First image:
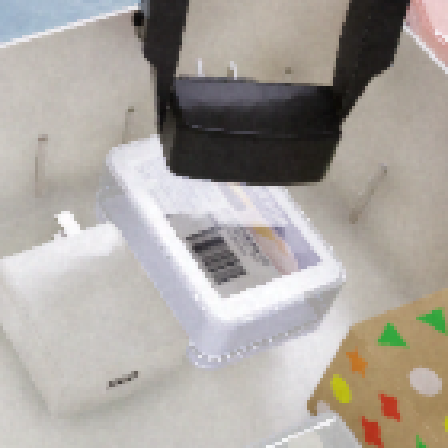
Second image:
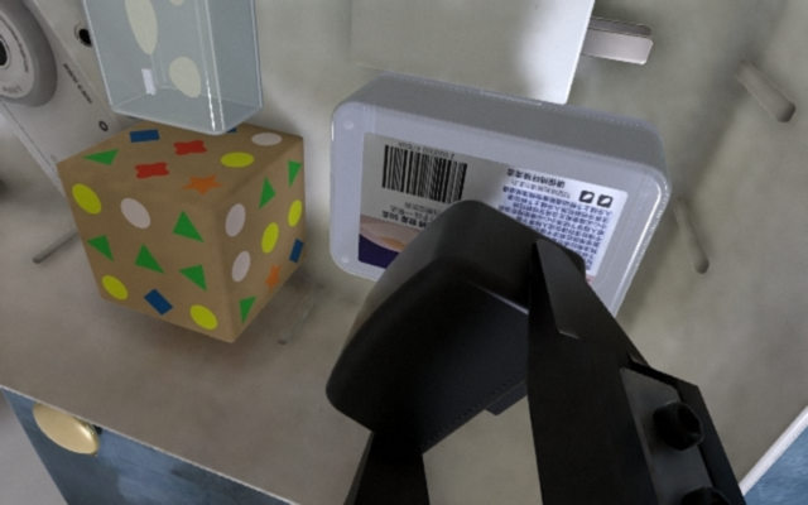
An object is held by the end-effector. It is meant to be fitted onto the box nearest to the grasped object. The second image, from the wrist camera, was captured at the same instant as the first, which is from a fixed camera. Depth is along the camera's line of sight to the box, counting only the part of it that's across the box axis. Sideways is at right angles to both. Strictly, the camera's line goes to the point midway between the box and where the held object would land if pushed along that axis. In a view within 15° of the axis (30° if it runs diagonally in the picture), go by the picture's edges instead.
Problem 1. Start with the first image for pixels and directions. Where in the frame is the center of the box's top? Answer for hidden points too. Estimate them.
x=222, y=212

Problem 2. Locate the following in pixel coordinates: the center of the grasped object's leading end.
x=241, y=157

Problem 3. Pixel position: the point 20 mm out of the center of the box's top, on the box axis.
x=235, y=178

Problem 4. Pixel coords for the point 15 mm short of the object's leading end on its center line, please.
x=251, y=126

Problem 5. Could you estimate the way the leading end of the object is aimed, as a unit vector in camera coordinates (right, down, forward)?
[-0.05, 0.68, 0.73]

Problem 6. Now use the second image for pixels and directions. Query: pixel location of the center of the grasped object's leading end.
x=446, y=297

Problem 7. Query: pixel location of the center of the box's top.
x=472, y=230

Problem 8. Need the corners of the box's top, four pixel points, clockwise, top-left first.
x=328, y=96, x=682, y=173, x=601, y=350, x=327, y=269

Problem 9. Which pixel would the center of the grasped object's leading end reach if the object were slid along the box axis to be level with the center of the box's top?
x=474, y=230

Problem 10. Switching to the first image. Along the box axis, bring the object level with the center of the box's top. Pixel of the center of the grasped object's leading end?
x=221, y=211

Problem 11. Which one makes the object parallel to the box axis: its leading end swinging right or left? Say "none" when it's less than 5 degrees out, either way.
none

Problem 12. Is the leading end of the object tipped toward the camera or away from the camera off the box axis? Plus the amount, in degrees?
Toward, 5 degrees

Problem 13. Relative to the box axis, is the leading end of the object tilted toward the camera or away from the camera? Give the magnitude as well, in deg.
Toward, 5 degrees

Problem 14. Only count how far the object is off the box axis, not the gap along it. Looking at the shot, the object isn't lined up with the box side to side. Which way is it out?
Left

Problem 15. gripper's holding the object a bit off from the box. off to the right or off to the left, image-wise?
to the left

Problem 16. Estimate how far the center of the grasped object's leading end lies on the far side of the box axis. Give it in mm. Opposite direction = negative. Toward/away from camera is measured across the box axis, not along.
0.3
